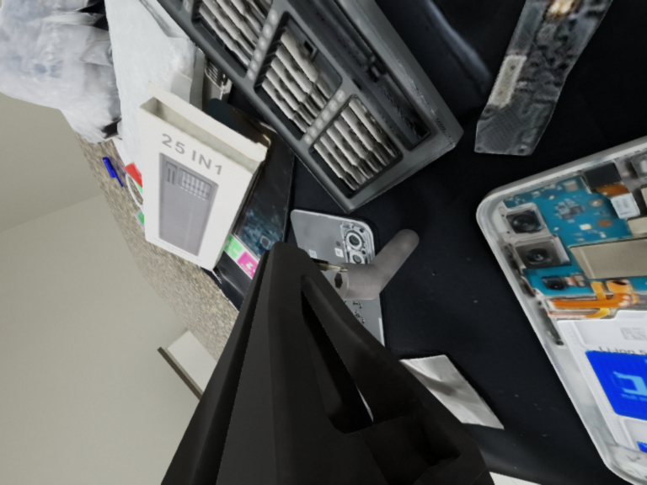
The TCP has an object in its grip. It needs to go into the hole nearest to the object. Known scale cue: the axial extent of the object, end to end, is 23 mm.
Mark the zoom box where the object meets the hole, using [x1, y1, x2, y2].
[280, 240, 380, 340]
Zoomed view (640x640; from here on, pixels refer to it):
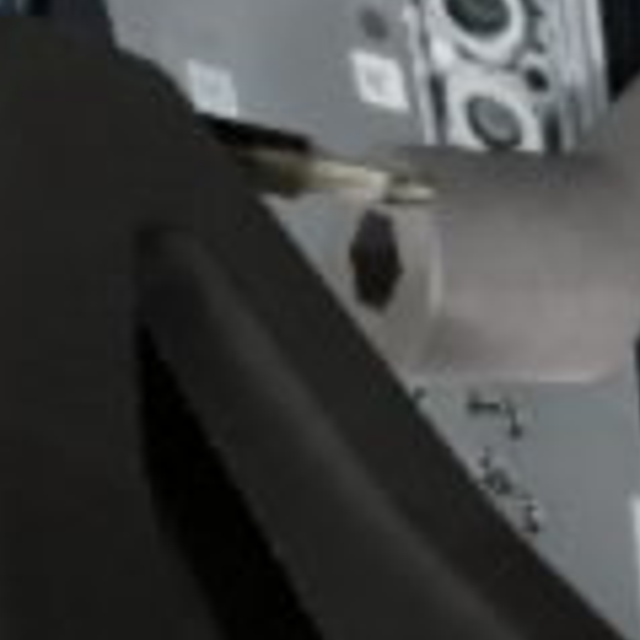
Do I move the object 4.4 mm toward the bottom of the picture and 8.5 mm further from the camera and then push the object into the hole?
Not yet. Swing the object's tail end 9.2 deg toward the bottom of the picture and 3.7 deg nearer to the camera, pivoting on its leading end. Then make that move, and push it straight in.
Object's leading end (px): [428, 196]
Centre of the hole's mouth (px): [374, 260]
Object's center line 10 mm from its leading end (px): [288, 165]
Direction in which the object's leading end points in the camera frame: [0.91, 0.23, 0.33]
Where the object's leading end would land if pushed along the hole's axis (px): [438, 196]
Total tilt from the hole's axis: 9.9 deg
